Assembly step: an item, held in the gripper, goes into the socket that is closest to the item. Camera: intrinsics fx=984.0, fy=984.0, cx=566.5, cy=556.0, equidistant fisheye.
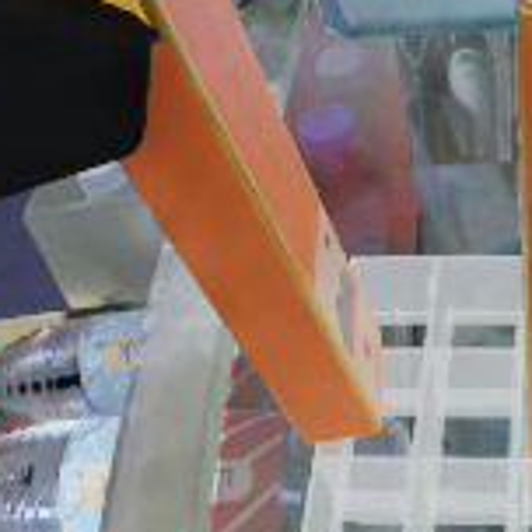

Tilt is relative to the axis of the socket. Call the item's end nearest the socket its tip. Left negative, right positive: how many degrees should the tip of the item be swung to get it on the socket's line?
-8°
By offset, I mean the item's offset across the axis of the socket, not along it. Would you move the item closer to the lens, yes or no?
Yes
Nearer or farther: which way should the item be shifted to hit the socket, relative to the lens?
Nearer
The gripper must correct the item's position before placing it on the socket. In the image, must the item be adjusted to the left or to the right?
To the right
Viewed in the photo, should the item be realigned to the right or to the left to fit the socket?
Right
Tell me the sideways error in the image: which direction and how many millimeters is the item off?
Left, 3.2 mm
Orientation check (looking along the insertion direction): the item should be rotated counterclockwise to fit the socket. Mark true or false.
False
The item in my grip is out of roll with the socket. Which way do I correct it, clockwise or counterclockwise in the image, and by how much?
Clockwise, by 7°.
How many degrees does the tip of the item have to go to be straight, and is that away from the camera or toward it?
2°, toward the camera
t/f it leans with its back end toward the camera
true
